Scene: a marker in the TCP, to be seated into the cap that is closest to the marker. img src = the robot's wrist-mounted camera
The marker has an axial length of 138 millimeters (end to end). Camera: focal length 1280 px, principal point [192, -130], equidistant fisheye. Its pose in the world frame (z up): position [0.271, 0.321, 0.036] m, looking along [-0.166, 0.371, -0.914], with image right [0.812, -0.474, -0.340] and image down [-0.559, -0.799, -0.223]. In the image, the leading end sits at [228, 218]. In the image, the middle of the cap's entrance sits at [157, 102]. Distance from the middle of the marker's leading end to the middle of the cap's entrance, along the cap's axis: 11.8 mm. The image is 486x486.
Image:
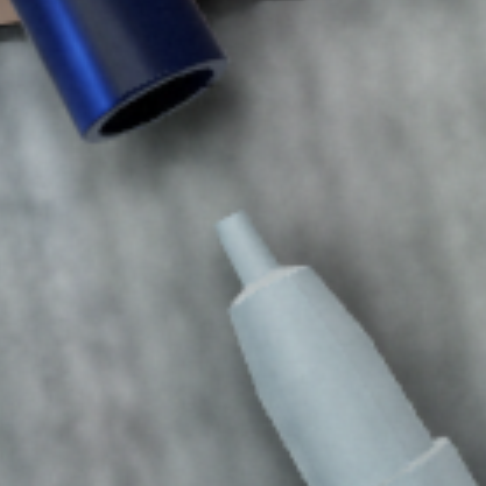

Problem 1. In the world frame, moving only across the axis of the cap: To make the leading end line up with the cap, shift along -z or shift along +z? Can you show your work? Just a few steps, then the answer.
Move right ≈ -0.5 mm, along [0.96, 0.01, -0.29]
Move to the far side ≈ -2.2 mm, along [-0.29, 0.02, -0.96]
z: -0.5 × -0.29 + -2.2 × -0.96 = 2.3 mm
Final answer: +z

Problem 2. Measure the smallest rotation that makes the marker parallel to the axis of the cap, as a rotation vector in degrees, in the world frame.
[1, 0, 0]

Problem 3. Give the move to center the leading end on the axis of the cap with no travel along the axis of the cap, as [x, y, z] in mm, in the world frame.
[0.2, -0.1, 2.3]

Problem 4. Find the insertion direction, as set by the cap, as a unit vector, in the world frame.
[0.00, 1.00, 0.03]

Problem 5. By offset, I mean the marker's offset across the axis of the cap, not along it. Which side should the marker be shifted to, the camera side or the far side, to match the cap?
The camera side, 2.2 mm.

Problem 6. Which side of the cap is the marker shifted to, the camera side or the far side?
The far side, 2.2 mm.
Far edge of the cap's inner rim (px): [163, 114]
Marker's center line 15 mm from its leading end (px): [313, 365]
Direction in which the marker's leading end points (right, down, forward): [-0.48, -0.80, 0.36]
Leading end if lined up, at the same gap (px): [222, 218]
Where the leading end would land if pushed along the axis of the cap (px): [164, 104]
